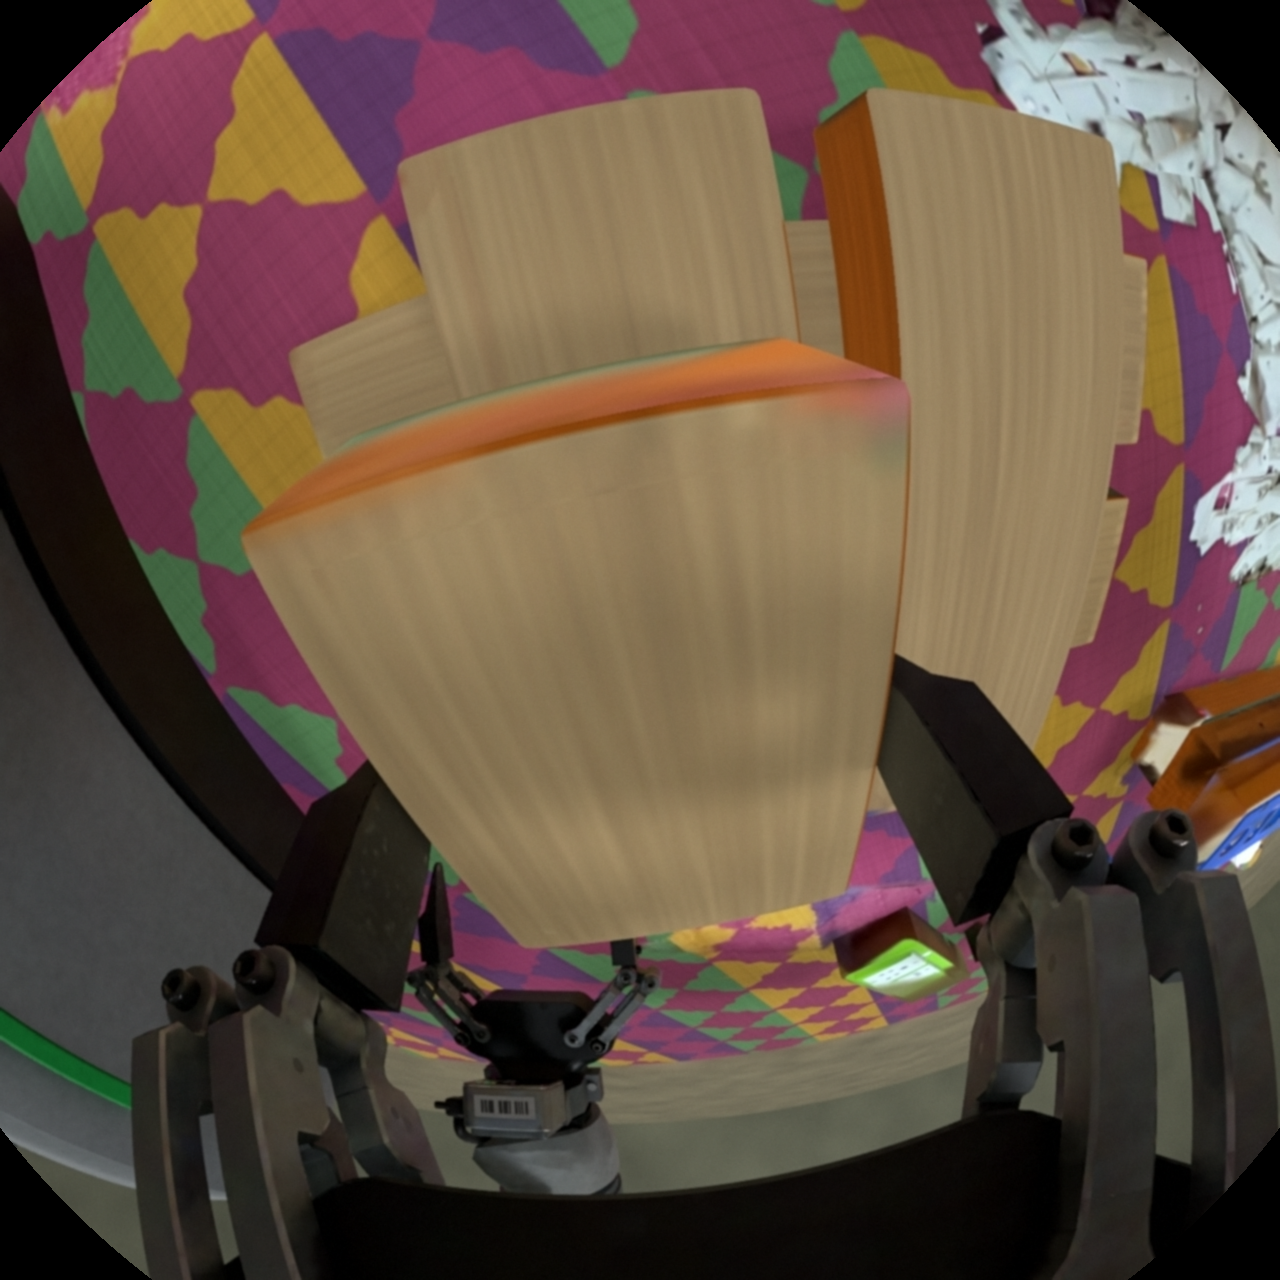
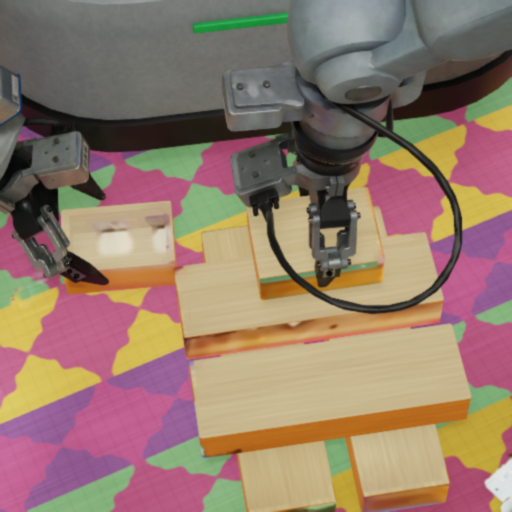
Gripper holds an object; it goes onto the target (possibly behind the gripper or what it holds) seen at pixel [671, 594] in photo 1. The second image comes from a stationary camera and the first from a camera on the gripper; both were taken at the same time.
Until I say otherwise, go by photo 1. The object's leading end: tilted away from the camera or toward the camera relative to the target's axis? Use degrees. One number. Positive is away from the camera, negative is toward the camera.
-1
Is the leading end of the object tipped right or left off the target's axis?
Left
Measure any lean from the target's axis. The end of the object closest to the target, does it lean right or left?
It leans left.
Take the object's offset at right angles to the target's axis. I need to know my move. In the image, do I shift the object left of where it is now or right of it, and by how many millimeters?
Right of it, 11.3 mm
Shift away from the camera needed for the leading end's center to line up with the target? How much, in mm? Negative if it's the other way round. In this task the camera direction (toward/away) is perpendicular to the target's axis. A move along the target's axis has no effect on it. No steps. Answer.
+7.1
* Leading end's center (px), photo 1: (626, 642)
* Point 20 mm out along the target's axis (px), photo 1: (678, 639)
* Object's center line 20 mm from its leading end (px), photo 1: (633, 708)
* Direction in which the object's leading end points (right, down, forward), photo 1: [-0.08, -0.59, 0.81]
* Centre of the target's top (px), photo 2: (307, 283)
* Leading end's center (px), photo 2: (314, 254)
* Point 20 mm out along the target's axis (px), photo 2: (307, 271)
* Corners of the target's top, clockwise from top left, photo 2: (172, 266), (425, 230), (445, 300), (183, 338)
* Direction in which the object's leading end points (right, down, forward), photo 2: [0.04, 0.51, 0.86]
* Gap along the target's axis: 29.7 mm
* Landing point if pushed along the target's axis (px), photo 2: (314, 272)
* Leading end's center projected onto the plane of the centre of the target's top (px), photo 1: (625, 573)
